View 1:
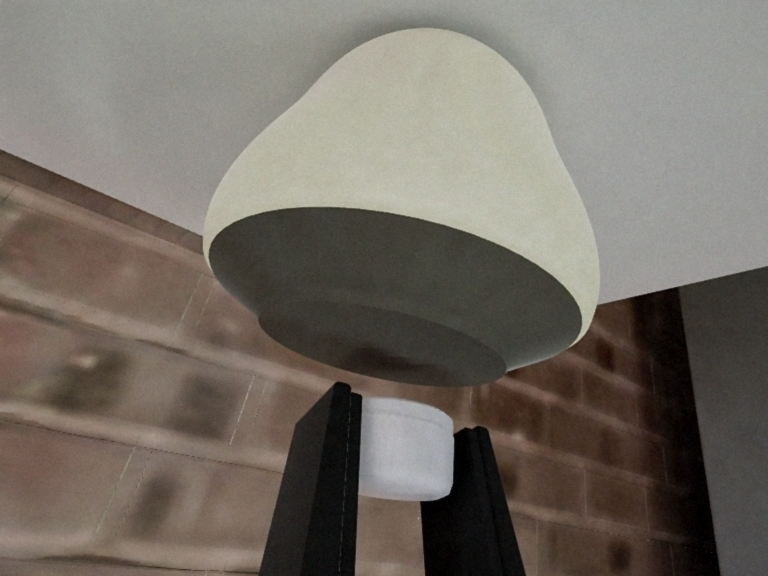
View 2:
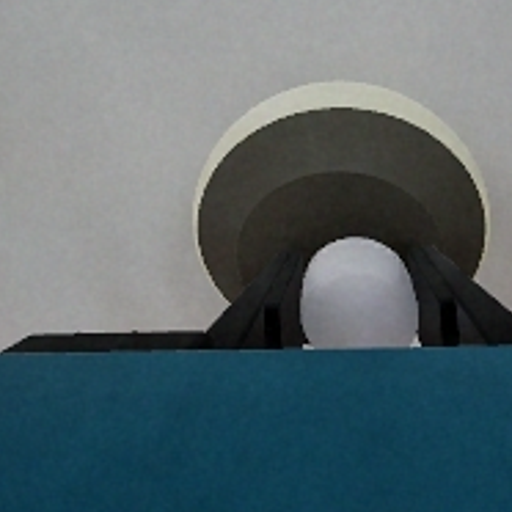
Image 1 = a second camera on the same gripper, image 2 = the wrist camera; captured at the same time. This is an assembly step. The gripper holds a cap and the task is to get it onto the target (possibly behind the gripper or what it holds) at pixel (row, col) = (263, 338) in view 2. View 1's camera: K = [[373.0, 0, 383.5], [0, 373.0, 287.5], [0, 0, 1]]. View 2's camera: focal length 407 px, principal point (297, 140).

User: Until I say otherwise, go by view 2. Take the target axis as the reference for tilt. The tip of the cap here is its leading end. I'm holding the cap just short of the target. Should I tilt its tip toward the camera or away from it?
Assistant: Toward the camera.
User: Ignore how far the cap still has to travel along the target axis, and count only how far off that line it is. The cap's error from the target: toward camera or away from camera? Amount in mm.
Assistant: Toward camera, 5 mm.
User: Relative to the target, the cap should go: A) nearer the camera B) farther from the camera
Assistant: B
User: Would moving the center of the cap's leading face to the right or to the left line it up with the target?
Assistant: left
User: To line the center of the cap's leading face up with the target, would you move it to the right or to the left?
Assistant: left
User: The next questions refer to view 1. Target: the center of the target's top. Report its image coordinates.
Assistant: (379, 353)
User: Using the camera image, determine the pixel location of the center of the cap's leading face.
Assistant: (393, 417)
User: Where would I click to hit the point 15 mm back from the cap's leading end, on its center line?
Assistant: (387, 479)
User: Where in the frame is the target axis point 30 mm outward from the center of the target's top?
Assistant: (355, 466)
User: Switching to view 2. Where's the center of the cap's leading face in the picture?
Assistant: (356, 286)
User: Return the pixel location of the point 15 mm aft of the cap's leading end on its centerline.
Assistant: (359, 316)
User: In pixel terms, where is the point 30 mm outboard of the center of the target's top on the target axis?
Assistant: (340, 336)
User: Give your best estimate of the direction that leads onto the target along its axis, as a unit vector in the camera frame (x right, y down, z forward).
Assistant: [0.07, -0.38, 0.92]
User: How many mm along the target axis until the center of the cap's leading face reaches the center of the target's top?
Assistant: 16 mm
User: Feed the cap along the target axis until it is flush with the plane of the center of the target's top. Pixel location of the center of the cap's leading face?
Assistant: (353, 251)
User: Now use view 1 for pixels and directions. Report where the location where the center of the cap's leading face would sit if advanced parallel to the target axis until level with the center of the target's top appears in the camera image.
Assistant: (403, 357)
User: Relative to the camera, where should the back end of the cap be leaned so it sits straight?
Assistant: Away from the camera
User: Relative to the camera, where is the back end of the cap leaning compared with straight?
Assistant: Toward the camera
